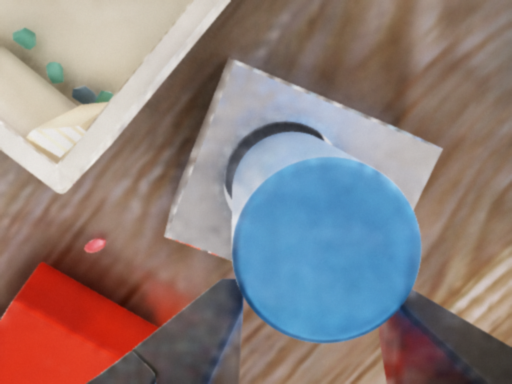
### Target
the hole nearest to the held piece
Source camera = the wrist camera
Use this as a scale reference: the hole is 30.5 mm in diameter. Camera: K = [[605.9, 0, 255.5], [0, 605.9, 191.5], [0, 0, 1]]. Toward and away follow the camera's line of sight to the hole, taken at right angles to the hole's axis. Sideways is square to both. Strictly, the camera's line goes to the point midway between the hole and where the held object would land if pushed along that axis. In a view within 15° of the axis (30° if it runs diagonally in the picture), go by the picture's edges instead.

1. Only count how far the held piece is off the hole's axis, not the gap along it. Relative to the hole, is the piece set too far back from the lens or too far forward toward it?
Too far back from the lens, 2 mm.
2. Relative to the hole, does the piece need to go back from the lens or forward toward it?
Forward toward the lens, 2 mm.
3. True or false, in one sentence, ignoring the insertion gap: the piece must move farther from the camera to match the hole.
False, it must not move farther from the camera.
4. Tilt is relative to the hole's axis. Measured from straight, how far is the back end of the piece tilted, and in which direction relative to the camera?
5.2°, toward the camera
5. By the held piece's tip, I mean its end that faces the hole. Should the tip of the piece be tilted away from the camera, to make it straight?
No
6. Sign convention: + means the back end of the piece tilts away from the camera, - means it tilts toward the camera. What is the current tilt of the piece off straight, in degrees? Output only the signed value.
-5.2
